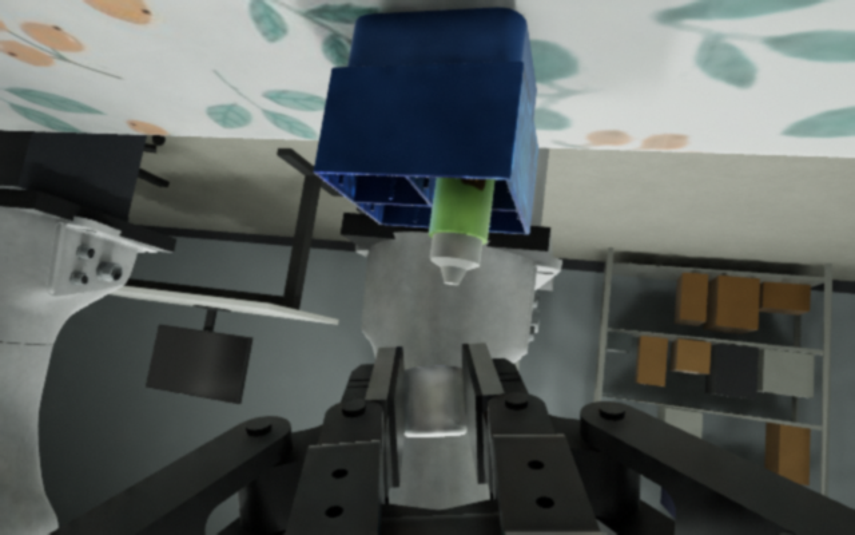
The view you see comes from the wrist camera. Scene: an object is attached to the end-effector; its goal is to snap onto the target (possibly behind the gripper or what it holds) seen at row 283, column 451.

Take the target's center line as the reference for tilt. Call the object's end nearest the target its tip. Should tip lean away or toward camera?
toward
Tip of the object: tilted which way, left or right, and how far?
10° to the left
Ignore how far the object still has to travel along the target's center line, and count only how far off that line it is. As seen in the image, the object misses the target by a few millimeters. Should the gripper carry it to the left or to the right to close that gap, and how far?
To the right, 2.2 mm
